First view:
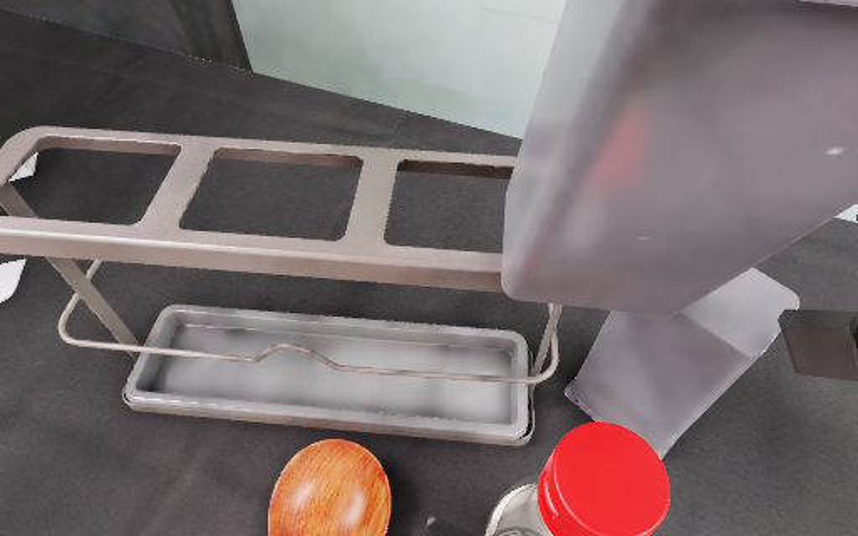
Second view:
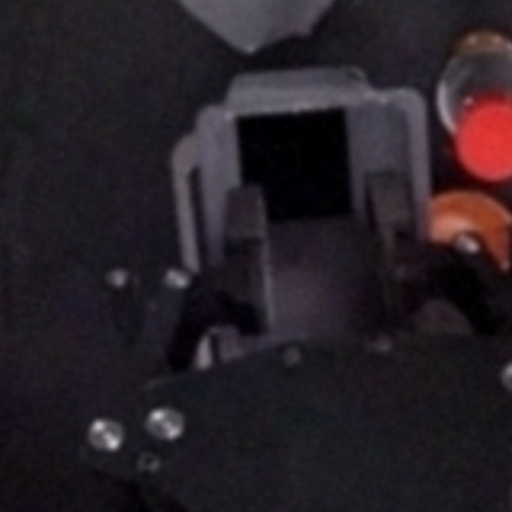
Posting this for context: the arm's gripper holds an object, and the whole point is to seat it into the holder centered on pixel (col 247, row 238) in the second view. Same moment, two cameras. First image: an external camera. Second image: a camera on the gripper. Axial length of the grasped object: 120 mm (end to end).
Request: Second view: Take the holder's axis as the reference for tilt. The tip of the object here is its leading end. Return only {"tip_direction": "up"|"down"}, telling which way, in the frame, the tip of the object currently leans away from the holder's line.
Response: {"tip_direction": "down"}
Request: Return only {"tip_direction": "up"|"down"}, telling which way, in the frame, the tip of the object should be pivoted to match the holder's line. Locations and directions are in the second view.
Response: {"tip_direction": "up"}
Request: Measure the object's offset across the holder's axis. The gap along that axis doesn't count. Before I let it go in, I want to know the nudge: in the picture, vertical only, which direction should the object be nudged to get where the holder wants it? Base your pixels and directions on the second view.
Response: Down
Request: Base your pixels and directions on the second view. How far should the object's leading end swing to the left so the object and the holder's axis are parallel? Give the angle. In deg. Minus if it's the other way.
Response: -15.1
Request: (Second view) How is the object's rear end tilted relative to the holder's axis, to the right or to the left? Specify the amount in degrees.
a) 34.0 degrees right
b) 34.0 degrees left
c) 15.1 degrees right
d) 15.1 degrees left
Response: c
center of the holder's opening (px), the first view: (472, 204)
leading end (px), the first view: (590, 247)
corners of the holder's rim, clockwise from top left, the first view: (398, 158), (553, 168), (559, 258), (381, 245)
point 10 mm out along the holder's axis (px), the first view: (474, 185)
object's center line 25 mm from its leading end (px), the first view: (617, 211)
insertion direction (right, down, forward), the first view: [0.00, 0.61, 0.79]
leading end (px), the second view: (292, 147)
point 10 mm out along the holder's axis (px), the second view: (240, 246)
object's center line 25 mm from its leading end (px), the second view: (296, 159)
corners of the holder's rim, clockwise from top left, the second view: (185, 165), (297, 163), (310, 307), (202, 304)
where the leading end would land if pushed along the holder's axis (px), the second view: (297, 142)
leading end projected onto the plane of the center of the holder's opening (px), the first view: (585, 261)
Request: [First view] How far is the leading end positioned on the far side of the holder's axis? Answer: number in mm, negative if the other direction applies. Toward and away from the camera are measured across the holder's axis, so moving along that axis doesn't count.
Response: -17
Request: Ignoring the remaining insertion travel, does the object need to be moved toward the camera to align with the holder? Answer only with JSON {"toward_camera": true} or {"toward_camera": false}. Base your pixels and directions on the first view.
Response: {"toward_camera": false}
